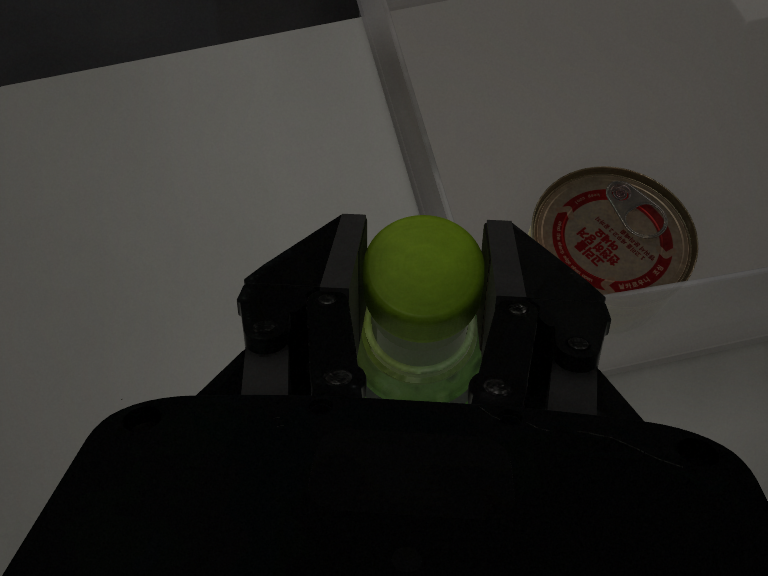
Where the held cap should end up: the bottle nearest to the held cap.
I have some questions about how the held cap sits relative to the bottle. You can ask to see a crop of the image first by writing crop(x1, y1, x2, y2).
crop(350, 180, 540, 370)
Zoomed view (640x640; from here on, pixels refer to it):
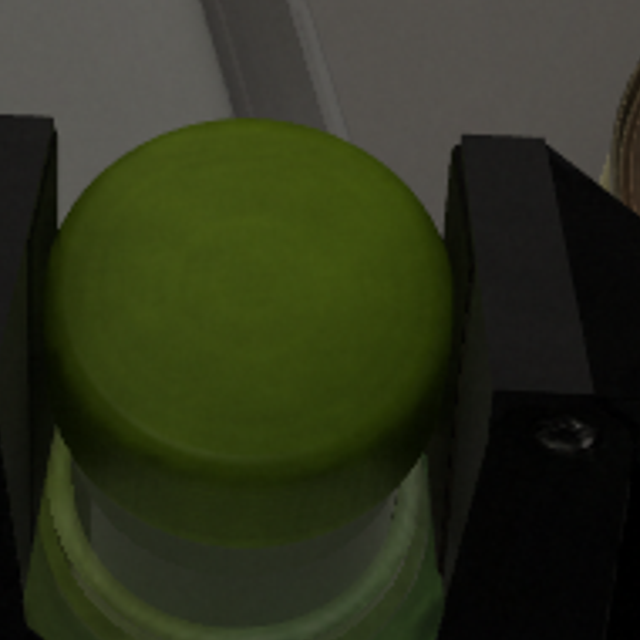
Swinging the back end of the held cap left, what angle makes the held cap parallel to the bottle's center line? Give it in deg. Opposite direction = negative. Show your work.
Bottom at (244, 362)
10 mm back along its center line: (248, 301)
If it were straight, that would be at (249, 299)
The difference has a component of 1.4 px left
At about 14.08 px/mm, that's 1.4 / 14.08 = 0.1 mm
Its back end leans asin(0.1 / 10) = 1° that way, so its bottom points right
=> -1
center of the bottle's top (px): (239, 417)
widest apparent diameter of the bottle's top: 342 px
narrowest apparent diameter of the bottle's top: 309 px
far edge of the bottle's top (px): (251, 267)
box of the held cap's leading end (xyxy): [45, 188, 445, 549]
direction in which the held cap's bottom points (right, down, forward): [0.03, 0.43, 0.90]
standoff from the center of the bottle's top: 2.3 mm
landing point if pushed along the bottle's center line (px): (243, 376)
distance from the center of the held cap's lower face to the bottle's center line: 3.5 mm
